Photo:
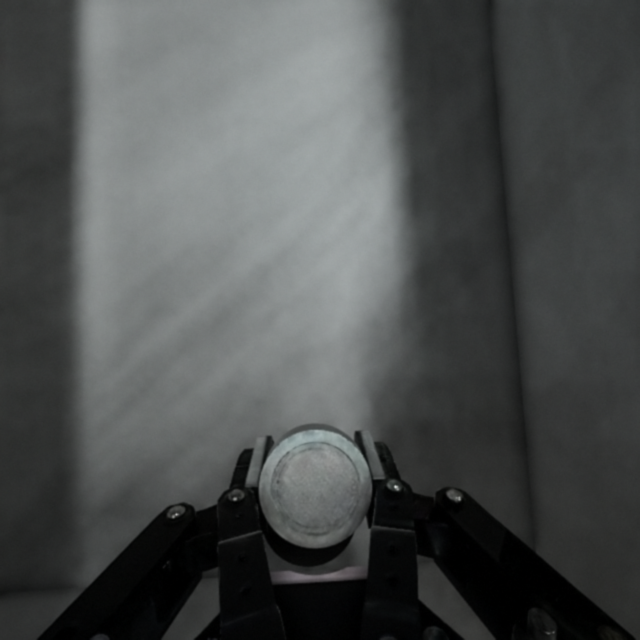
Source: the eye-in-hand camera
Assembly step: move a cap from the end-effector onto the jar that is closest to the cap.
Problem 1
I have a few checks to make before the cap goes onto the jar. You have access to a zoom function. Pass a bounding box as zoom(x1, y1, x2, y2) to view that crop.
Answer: zoom(110, 280, 470, 640)
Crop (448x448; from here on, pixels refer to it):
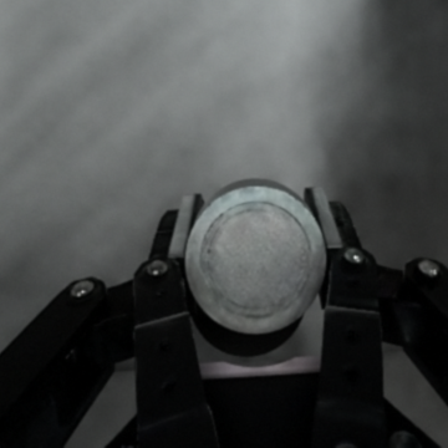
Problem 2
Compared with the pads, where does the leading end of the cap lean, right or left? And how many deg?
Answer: 0 deg
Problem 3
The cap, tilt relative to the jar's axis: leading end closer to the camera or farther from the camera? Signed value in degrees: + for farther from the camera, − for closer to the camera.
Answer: 1
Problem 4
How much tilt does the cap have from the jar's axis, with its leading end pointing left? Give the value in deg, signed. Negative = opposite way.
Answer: -1
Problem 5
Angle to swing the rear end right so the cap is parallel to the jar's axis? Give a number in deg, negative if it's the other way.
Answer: 1
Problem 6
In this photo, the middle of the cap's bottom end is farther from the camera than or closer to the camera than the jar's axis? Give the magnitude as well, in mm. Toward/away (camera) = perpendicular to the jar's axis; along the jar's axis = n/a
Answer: 20 mm closer
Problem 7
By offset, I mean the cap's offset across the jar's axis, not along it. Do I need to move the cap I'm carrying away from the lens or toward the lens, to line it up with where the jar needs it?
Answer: I need to move it away from the lens.
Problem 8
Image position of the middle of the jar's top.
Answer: (248, 294)
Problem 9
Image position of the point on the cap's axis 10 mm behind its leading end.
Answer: (255, 256)
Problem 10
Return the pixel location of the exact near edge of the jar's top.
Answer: (244, 232)
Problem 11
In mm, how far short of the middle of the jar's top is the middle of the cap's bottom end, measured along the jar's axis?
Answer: 13 mm
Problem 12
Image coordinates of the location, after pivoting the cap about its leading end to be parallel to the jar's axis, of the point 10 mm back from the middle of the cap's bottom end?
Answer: (256, 256)
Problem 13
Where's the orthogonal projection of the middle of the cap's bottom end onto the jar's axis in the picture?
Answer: (248, 313)
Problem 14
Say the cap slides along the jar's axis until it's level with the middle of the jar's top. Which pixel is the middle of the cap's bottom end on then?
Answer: (253, 231)
